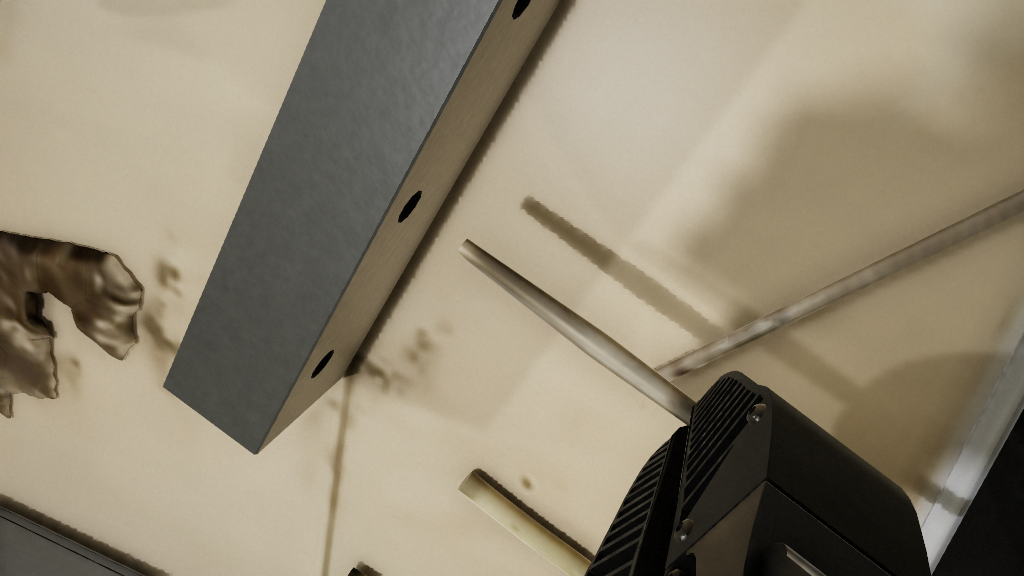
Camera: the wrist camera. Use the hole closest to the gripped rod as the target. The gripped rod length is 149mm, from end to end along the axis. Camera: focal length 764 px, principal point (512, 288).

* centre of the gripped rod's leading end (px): (462, 245)
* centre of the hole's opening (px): (410, 206)
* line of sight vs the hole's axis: 77 degrees
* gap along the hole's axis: 15.1 mm
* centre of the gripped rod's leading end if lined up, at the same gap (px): (464, 245)
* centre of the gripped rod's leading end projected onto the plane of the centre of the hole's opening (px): (407, 206)
